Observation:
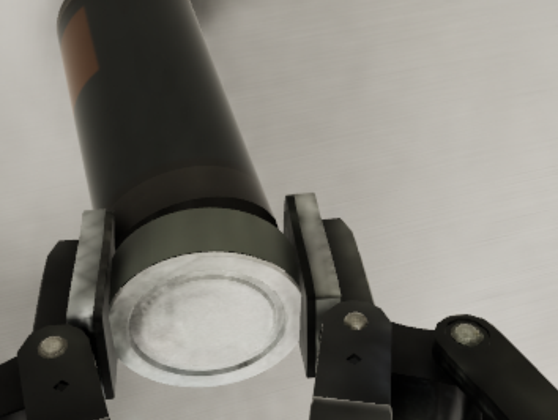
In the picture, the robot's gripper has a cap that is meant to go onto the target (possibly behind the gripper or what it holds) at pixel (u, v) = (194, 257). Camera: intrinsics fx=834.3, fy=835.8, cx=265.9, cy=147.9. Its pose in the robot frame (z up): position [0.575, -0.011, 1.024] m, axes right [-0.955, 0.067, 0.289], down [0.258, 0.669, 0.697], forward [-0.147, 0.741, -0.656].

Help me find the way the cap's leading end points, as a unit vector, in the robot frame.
[-0.16, 0.15, -0.98]
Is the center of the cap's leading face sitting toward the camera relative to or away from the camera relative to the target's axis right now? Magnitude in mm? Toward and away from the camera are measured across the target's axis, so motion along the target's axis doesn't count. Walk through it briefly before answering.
Leading end at (204, 278), target at (194, 257)
Gap along the axis ≈ 10.3 mm
Pushed straight on, it lands at (192, 240)
Its miss has a component of 16.8 px toward the camera
Scale that way ≈ 2.67 px/mm
Offset = 16.8 / 2.67 = 6.3 mm
Answer: toward, 6.3 mm
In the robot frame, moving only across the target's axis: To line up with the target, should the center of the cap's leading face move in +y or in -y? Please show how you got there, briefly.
Move right ≈ -0.6 mm, along [-1.00, -0.04, 0.00]
Move away from the camera ≈ 6.3 mm, along [-0.04, 1.00, 0.00]
y: -0.6 × -0.04 + 6.3 × 1.0 = 6.3 mm
Answer: +y
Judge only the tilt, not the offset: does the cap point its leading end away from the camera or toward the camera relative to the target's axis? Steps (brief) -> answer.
If it were straight, the cap would be seen about 56° from end-on
It's seen about 47° from end-on
Its tail end leans 56 - 47 = 9° toward the camera, so its leading end points away from the camera
Answer: away
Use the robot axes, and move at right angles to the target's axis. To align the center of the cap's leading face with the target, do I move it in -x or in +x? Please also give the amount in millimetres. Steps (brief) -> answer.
Move right ≈ -0.6 mm, along [-1.00, -0.04, 0.00]
Move away from the camera ≈ 6.3 mm, along [-0.04, 1.00, 0.00]
x: -0.6 × -1.0 + 6.3 × -0.04 = 0.3 mm
Answer: +x, 0.3 mm
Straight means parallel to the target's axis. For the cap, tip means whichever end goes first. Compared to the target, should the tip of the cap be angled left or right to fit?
Left.
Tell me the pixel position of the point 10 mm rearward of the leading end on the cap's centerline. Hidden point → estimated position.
(207, 314)
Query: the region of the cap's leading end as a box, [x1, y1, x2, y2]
[107, 207, 297, 339]
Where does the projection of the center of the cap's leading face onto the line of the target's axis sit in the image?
(206, 294)
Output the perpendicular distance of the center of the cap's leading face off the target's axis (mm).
6.3 mm
